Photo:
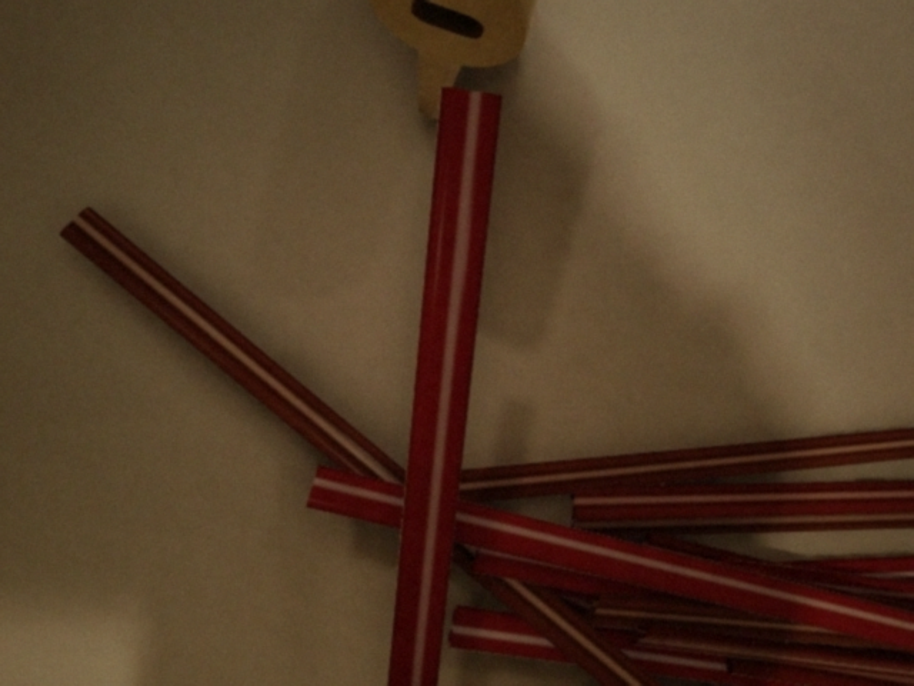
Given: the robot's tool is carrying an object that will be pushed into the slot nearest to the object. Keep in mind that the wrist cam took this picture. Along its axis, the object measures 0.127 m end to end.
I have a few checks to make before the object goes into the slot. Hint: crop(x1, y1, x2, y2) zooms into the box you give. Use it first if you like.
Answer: crop(320, 0, 790, 470)
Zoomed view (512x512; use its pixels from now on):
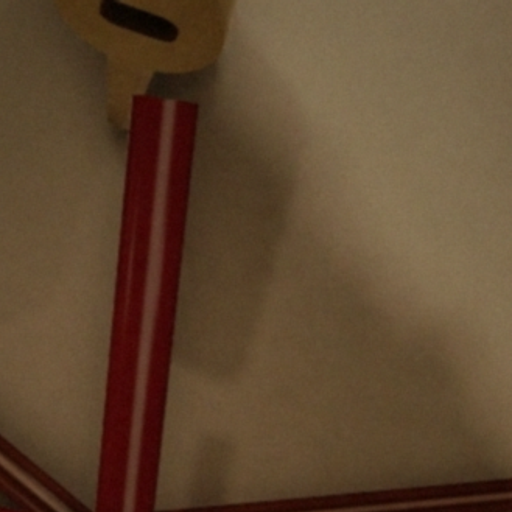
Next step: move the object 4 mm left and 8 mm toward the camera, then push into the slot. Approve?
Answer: Not yet. That move goes the wrong way. Tilt the object's back end 10 deg left and 7 deg toward the camera, pivoting on its leading end. Move the object 4 mm left and 8 mm away from the camera. Then slide it straight in.
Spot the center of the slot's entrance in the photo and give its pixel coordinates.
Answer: (138, 21)
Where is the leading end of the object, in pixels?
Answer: (165, 101)
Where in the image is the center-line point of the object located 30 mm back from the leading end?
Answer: (133, 424)
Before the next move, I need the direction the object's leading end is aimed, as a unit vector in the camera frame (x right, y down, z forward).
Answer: [0.10, -0.98, -0.17]
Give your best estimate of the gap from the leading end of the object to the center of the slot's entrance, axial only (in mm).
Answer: 10 mm
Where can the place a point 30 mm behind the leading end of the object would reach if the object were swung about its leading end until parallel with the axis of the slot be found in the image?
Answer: (79, 424)
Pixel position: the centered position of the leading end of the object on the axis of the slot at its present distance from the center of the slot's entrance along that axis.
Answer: (112, 120)
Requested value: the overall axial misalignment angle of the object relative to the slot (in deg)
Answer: 12 deg
